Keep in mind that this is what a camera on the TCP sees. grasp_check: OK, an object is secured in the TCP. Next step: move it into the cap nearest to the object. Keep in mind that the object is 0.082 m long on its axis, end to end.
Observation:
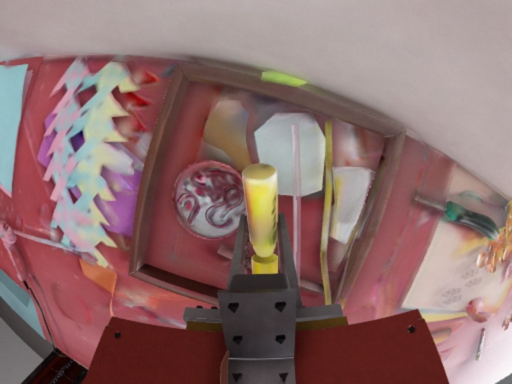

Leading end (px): x=264, y=249
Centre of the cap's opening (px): x=264, y=257
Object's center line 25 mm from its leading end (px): x=263, y=230
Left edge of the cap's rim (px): x=252, y=258
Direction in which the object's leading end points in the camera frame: [0.07, 0.81, 0.58]
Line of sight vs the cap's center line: 64°
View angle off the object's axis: 40°
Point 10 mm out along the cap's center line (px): x=264, y=247
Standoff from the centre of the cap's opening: 7.3 mm
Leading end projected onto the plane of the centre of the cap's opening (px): x=264, y=257
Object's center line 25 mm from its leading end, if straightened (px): x=263, y=223
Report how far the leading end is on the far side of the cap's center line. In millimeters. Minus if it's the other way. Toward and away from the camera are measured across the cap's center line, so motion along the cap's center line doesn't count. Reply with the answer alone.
1.7
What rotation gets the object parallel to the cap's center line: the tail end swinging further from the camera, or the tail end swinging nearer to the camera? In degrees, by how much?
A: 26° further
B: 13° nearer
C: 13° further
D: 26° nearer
A
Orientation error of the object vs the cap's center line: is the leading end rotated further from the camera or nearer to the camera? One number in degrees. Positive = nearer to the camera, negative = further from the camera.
-26
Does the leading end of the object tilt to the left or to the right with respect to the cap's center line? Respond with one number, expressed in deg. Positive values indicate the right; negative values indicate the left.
1
